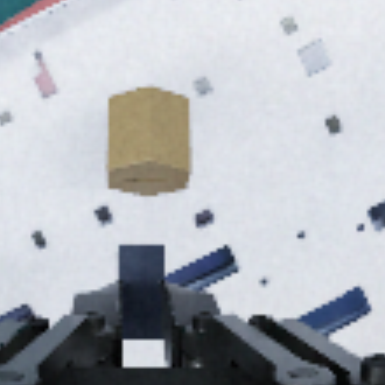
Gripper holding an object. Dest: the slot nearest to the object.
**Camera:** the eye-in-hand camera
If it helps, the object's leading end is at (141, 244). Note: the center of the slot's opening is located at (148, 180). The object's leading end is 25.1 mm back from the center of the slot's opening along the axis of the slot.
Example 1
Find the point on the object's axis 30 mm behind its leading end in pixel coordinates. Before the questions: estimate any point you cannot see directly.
(140, 335)
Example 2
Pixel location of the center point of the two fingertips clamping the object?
(140, 288)
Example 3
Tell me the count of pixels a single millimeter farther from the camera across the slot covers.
1.1
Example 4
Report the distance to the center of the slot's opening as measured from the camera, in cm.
25.7 cm
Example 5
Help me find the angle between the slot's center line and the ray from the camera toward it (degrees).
67°
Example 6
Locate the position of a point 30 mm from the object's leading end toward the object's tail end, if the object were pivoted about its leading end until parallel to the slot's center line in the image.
(140, 333)
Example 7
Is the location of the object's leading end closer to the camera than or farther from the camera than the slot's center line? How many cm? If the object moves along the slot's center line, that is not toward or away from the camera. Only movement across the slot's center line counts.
Can't tell exactly from this view: somewhere between 1.50 cm closer and 0.10 cm closer. A closer look or another angle would help.
